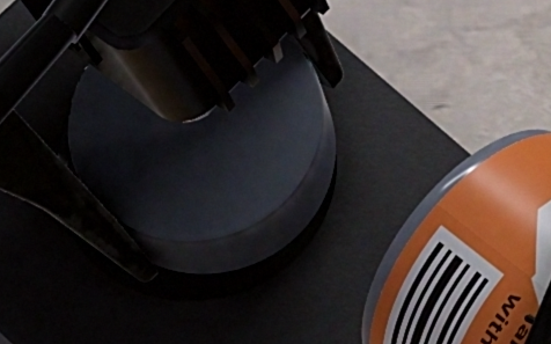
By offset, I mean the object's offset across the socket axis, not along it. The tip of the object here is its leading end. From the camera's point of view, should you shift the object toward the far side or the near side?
The far side
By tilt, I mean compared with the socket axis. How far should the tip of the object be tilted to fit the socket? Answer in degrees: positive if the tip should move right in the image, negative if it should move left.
-4°
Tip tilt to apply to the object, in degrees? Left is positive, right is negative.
+4°
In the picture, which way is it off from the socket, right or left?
right
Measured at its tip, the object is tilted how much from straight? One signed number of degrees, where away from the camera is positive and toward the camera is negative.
+2°
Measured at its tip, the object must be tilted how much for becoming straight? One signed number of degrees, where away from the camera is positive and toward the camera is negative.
-2°
